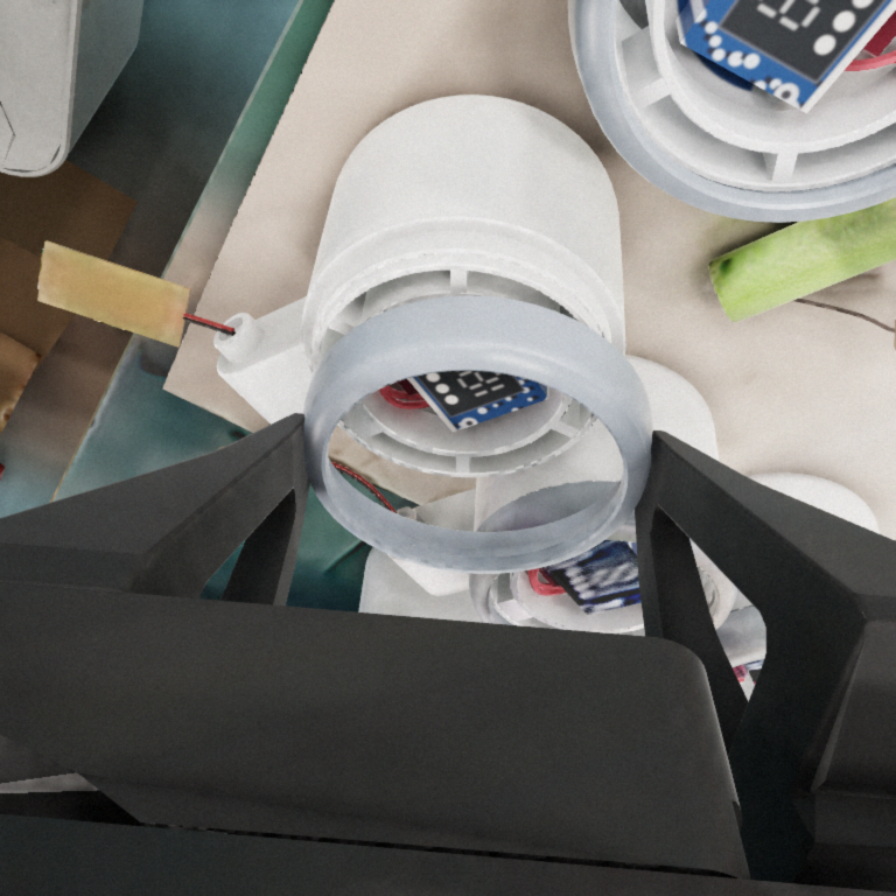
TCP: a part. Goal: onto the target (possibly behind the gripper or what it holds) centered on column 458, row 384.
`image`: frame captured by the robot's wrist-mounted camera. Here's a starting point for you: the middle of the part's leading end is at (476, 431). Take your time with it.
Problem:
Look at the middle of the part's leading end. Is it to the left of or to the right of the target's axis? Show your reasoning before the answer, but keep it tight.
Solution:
Leading end at (476, 431), target at (458, 384)
Gap along the axis ≈ 5.3 mm
Pushed straight on, it lands at (478, 409)
Its miss has a component of 21.7 px to the right
Scale that way ≈ 5.69 px/mm
Offset = 21.7 / 5.69 = 3.8 mm
So: Right

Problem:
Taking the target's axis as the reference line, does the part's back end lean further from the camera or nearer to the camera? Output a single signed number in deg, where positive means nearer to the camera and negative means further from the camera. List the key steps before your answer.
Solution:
If it were straight, the part would be seen about 48° from end-on
It's seen about 46° from end-on
Its back end leans 48 - 46 = 2° nearer to the camera, so its leading end points further from the camera
So: 2

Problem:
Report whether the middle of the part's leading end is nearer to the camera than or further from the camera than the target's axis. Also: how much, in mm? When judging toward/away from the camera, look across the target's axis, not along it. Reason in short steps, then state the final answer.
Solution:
Leading end at (476, 431), target at (458, 384)
Gap along the axis ≈ 5.3 mm
Pushed straight on, it lands at (478, 409)
Its miss has a component of 23.6 px further from the camera
Scale that way ≈ 3.97 px/mm
Offset = 23.6 / 3.97 = 5.9 mm
So: 5.9 mm further

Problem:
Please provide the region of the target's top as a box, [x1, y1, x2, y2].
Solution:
[311, 263, 608, 478]

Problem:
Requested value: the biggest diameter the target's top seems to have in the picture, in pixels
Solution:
299

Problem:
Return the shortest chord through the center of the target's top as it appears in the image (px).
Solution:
212

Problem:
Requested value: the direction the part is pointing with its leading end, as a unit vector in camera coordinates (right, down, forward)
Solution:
[0.07, -0.73, 0.67]

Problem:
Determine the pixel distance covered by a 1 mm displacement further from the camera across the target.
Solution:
4.1

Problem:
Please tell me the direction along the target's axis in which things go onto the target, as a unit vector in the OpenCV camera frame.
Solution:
[0.07, -0.75, 0.65]

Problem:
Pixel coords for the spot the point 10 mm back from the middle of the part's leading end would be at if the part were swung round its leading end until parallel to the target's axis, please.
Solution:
(473, 476)
